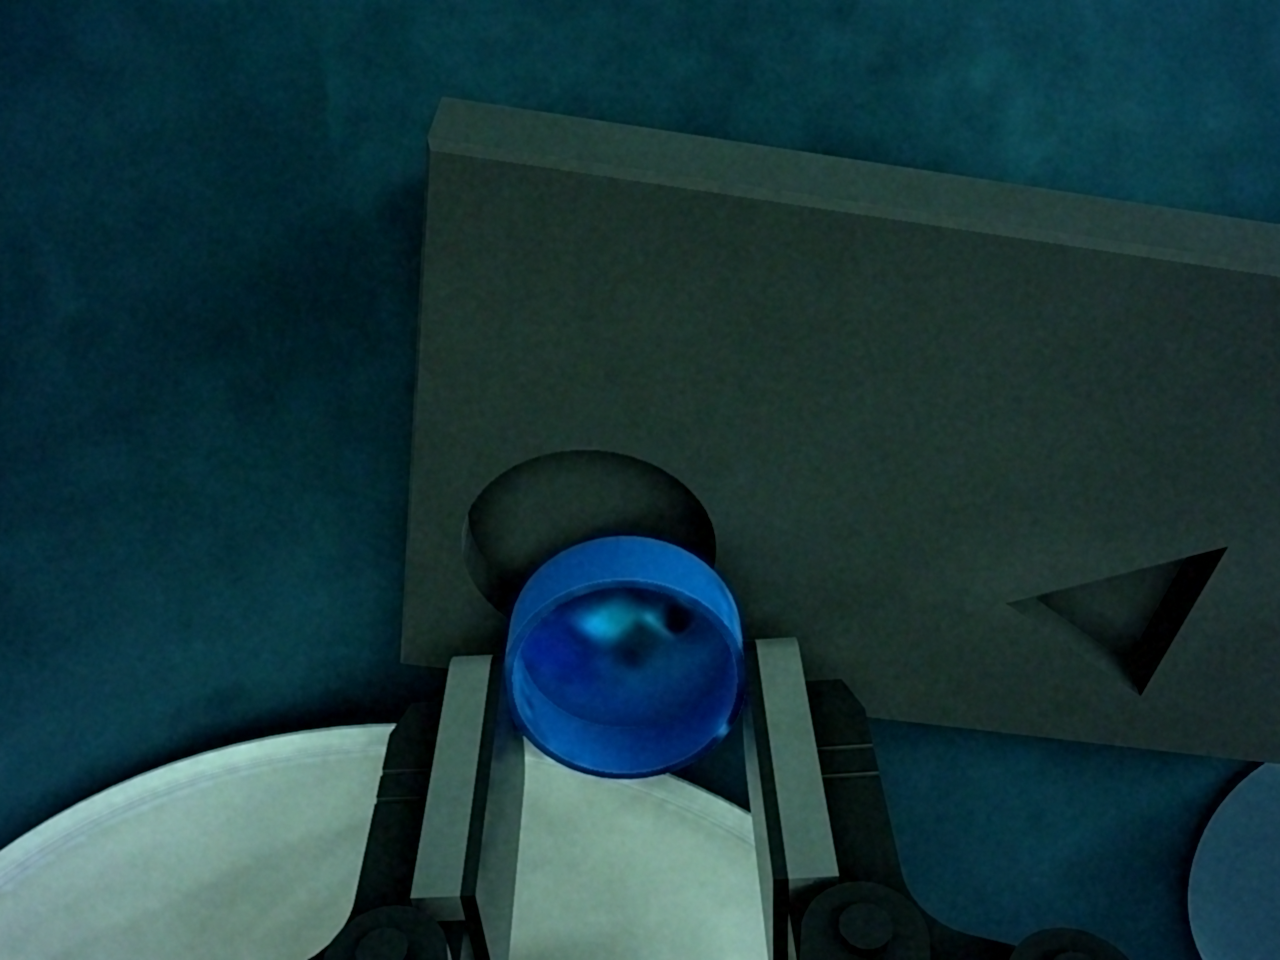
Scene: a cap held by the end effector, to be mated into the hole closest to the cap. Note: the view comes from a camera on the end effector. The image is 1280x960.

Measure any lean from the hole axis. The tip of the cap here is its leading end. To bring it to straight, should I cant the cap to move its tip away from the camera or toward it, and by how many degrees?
Tip toward the camera, 12°
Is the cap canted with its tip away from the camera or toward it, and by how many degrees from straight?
Tip away from the camera, 12°
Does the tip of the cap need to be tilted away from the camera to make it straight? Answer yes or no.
no
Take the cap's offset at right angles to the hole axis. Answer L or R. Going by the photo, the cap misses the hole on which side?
R
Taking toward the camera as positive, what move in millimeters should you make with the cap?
9.7 mm
